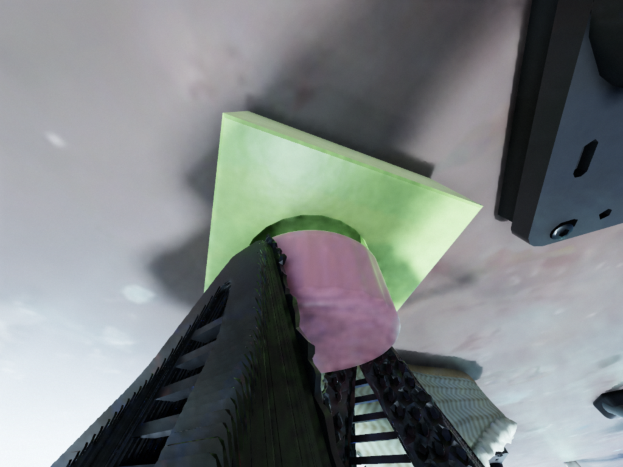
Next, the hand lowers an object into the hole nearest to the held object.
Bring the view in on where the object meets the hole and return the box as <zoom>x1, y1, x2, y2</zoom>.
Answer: <zoom>200, 160, 460, 420</zoom>
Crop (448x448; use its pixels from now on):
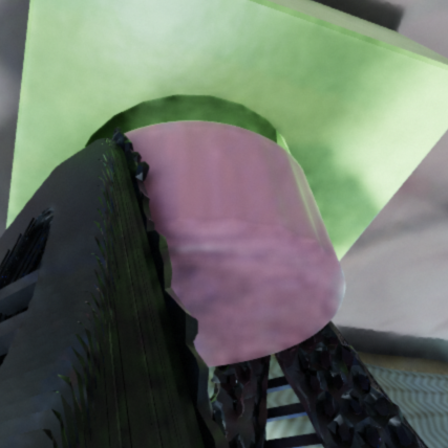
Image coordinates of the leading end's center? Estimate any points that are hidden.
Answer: (186, 204)
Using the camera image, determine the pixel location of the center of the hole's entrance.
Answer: (186, 192)
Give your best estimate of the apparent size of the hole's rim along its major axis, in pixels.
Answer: 222
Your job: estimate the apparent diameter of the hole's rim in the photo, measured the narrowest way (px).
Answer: 169
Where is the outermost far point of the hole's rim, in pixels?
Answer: (191, 263)
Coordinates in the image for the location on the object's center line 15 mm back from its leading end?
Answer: (189, 267)
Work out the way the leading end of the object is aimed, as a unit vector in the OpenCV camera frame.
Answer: [-0.05, -0.66, 0.75]
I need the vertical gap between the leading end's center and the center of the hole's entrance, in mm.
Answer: 7.7
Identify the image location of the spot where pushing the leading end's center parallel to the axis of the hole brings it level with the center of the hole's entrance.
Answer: (184, 182)
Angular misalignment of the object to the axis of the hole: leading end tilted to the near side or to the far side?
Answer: Near side
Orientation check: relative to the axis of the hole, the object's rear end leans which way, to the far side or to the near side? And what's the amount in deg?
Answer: 9 deg to the far side
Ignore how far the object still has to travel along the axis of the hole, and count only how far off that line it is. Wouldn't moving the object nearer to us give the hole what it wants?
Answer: No
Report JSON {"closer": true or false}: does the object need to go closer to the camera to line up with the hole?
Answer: {"closer": false}
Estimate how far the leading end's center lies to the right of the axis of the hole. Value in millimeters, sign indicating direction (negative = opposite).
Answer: -0.1
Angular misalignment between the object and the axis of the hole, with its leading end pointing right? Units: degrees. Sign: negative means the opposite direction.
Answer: 1
